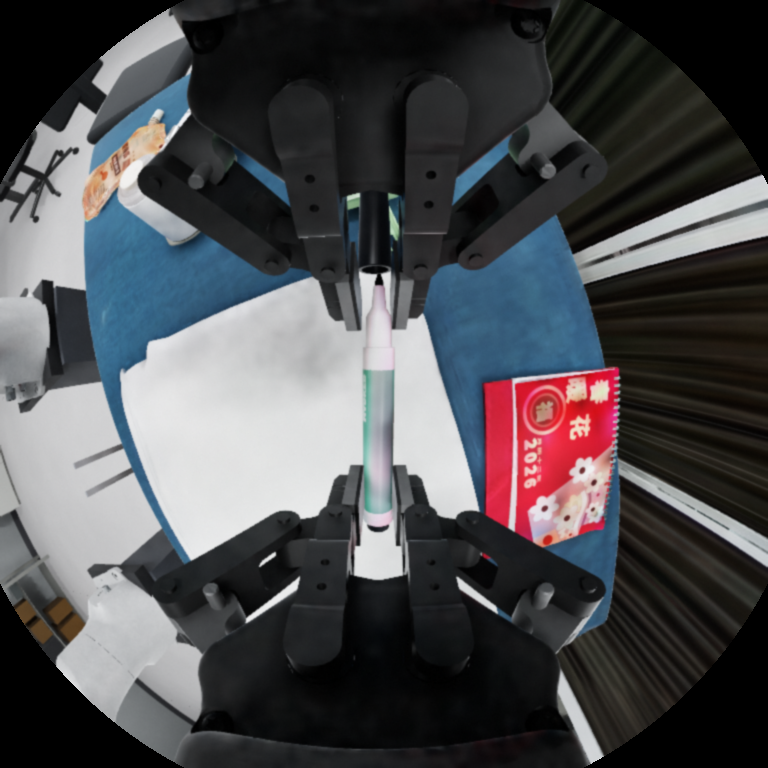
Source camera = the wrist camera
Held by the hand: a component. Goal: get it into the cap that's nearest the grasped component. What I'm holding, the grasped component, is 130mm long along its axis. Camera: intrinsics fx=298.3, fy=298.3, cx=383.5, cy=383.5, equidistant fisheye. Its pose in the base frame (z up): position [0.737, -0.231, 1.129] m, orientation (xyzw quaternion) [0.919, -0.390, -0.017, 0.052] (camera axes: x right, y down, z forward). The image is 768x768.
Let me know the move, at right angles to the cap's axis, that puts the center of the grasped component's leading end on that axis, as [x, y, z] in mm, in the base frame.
[-1.3, 1.3, 0.1]
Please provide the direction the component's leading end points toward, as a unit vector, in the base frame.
[0.72, 0.69, 0.04]
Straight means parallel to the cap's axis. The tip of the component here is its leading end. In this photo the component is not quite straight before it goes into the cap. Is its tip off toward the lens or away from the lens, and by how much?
Toward the lens, 3°
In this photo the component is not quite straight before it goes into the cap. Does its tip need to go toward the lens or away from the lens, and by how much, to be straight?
Away from the lens, 3°
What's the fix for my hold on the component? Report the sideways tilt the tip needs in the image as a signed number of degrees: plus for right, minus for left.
-2°
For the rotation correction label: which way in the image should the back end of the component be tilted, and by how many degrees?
Right, 2°
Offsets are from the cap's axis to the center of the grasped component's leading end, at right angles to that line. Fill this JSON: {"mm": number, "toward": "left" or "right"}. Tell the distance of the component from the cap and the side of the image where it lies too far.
{"mm": 2, "toward": "right"}
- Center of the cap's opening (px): (375, 269)
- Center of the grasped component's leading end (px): (379, 273)
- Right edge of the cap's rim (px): (388, 269)
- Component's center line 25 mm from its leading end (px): (378, 327)
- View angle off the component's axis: 77°
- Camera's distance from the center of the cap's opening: 14.1 cm
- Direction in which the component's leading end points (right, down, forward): [0.01, -0.99, -0.14]
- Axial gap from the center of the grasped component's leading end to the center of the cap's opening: 2 mm
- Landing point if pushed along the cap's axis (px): (379, 269)
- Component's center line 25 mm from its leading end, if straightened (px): (380, 327)
